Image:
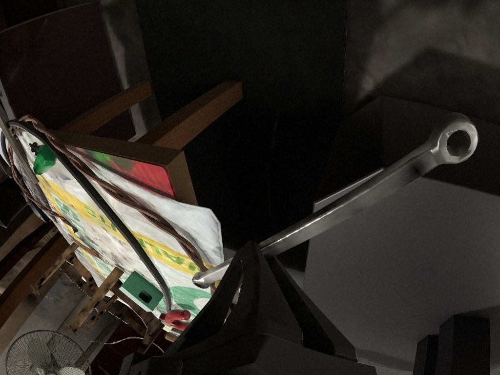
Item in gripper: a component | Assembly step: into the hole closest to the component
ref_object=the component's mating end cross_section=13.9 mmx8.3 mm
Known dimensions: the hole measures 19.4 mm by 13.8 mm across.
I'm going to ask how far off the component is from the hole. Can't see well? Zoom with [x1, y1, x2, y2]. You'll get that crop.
[120, 215, 280, 375]
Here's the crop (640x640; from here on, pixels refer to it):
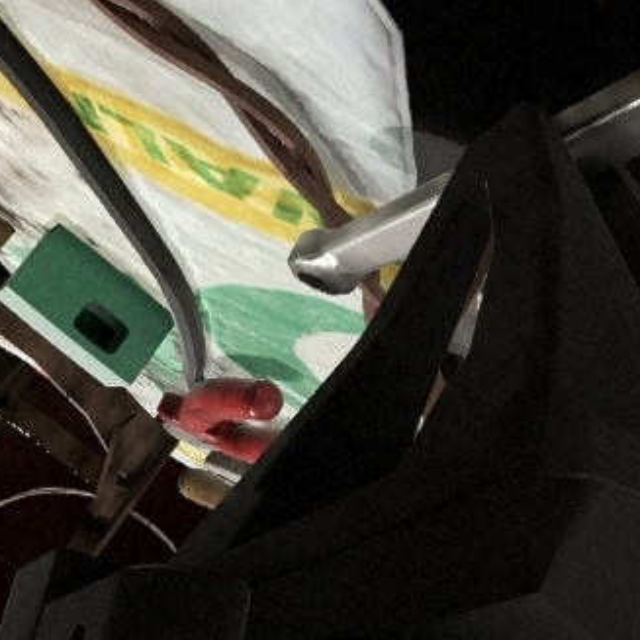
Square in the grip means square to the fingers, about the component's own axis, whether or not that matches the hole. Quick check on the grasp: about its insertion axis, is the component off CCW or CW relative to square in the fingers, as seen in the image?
CW
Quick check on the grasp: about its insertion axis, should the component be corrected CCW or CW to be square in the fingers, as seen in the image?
CCW
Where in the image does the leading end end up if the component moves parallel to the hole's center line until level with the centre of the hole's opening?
(99, 328)
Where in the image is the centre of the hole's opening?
(101, 327)
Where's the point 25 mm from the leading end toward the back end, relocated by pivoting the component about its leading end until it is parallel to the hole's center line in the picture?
(365, 253)
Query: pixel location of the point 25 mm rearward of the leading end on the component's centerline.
(375, 241)
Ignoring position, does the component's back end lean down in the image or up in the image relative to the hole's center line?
Up
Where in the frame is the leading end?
(309, 270)
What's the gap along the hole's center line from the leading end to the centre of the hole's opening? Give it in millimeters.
Can't tell exactly from nearly end-on: about 192 to 233 mm. A look from the side would settle it.
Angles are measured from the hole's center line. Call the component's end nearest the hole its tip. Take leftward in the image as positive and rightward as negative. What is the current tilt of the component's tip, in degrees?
4°
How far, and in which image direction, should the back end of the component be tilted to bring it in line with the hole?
4° to the left
